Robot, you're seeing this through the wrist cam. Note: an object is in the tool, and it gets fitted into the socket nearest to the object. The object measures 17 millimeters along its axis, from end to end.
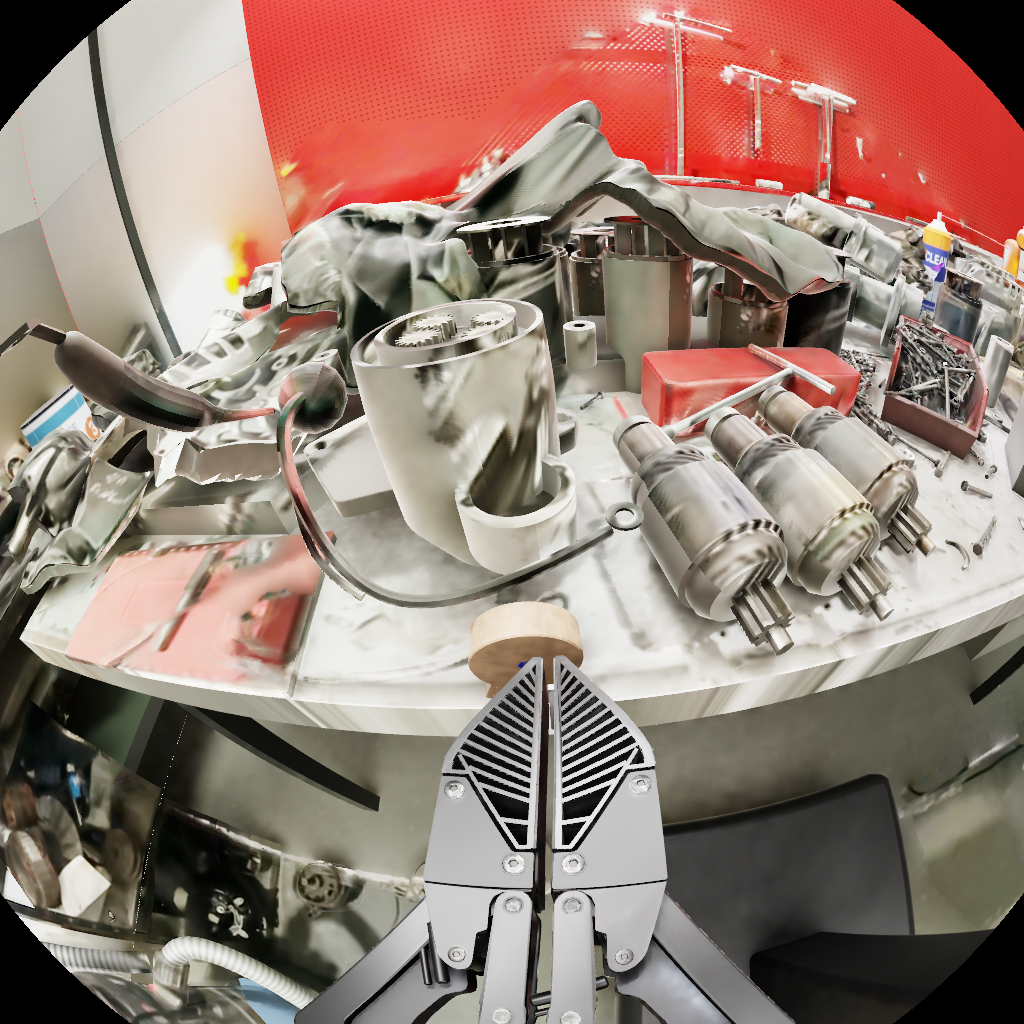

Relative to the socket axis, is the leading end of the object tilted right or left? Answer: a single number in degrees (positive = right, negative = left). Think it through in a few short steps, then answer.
Leading end at (551, 687)
10 mm back along its center line: (553, 710)
If it were straight, that would be at (554, 713)
The difference has a component of 0.4 px left
At about 2.92 px/mm, that's 0.4 / 2.92 = 0.1 mm
Its back end leans asin(0.1 / 10) = 1° that way, so its leading end points right
Final answer: 1
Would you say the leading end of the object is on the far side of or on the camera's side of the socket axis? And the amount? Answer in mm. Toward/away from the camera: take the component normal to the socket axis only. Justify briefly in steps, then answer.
Leading end at (551, 687), socket at (526, 665)
Gap along the axis ≈ 11.7 mm
Pushed straight in, it lands at (549, 659)
Its miss has a component of 3.8 px towards the camera
Scale that way ≈ 1.23 px/mm
Offset = 3.8 / 1.23 = 3.1 mm
Final answer: 3.1 mm to the camera's side
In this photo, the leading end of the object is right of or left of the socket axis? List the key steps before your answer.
Leading end at (551, 687), socket at (526, 665)
Gap along the axis ≈ 11.7 mm
Pushed straight in, it lands at (549, 659)
Its miss has a component of 23.3 px right
Scale that way ≈ 2.68 px/mm
Offset = 23.3 / 2.68 = 8.7 mm
Final answer: Right
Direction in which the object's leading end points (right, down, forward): [-0.01, -0.52, 0.85]
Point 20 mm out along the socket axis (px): (529, 713)
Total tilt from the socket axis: 11°
